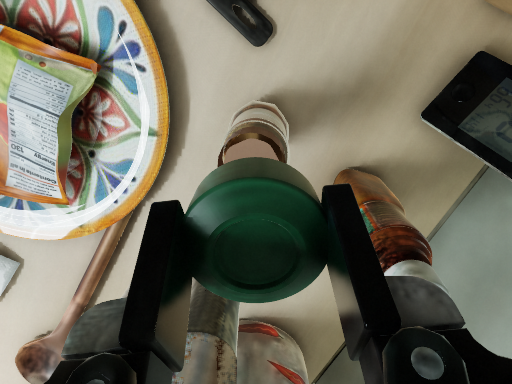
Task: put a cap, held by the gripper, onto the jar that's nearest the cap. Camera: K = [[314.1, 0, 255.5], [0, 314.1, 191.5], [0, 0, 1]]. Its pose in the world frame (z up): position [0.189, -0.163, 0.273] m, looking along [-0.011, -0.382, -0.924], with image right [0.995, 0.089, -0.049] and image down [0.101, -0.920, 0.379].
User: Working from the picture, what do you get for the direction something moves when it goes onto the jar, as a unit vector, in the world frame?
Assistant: [0.00, 0.00, -1.00]

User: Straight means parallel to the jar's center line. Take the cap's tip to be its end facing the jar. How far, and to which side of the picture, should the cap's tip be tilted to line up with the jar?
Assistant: 4° to the right

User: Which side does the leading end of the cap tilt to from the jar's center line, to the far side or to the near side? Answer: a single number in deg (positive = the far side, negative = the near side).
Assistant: -4

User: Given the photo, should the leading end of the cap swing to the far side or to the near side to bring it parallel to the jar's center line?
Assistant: Far side

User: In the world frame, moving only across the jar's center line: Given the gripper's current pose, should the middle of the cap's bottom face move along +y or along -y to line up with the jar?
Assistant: -y

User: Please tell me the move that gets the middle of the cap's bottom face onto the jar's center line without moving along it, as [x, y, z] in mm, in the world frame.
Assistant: [-5.2, -5.4, 0.0]

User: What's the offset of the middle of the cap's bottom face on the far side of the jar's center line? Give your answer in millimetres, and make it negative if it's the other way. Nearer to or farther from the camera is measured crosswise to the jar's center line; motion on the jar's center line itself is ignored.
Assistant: -5.7

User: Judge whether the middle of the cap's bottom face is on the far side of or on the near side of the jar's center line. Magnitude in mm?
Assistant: 5.7 mm to the near side

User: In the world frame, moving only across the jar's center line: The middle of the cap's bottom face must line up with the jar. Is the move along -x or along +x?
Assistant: -x

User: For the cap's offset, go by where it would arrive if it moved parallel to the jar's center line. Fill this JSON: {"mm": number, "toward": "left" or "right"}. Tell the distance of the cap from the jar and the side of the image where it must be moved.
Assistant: {"mm": 4.9, "toward": "left"}

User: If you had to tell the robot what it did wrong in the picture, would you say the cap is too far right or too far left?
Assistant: I'd say it's too far right.
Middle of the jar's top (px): (250, 167)
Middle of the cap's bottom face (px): (255, 217)
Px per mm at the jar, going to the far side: 1.9
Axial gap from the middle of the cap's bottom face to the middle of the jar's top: 66.2 mm
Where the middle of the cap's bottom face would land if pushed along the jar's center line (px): (261, 158)
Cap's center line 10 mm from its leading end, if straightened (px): (253, 232)
